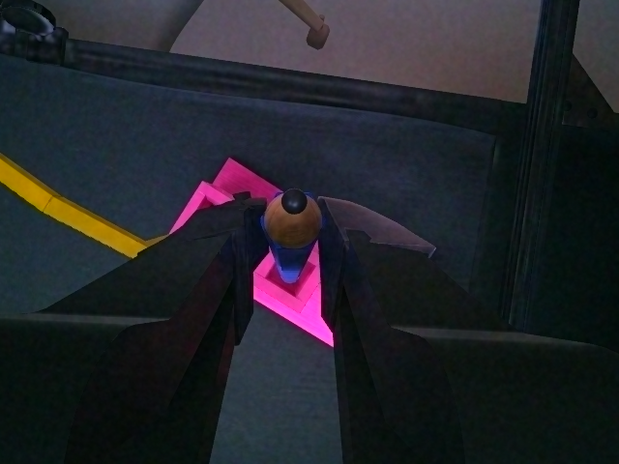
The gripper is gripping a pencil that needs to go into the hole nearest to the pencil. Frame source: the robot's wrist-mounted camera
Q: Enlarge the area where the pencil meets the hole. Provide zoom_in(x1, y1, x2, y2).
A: zoom_in(220, 210, 320, 310)
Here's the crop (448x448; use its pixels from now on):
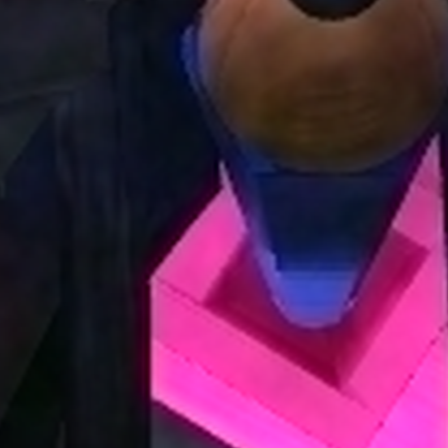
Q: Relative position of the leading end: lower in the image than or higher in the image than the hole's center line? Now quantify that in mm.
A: Lower, 0.5 mm
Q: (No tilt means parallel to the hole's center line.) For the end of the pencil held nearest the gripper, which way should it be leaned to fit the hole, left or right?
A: right
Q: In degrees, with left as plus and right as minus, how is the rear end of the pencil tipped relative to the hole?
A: +2°
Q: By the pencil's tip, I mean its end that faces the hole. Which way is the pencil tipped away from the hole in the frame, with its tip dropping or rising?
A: dropping
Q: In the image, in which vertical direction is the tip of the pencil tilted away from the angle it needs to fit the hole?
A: Down
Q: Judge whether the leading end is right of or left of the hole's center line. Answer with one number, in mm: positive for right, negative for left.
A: -0.2
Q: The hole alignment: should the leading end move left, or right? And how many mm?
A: Right, 0.2 mm
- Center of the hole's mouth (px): [315, 278]
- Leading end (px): [314, 285]
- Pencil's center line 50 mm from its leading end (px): [315, 260]
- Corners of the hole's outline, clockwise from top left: [290, 168], [425, 252], [339, 387], [204, 304]
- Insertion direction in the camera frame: [-0.09, -0.06, 0.99]
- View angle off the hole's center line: 8°
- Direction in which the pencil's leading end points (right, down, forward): [-0.04, 0.14, 0.99]
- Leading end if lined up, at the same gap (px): [316, 281]
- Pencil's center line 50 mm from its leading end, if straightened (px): [337, 357]
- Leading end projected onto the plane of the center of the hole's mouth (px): [313, 282]
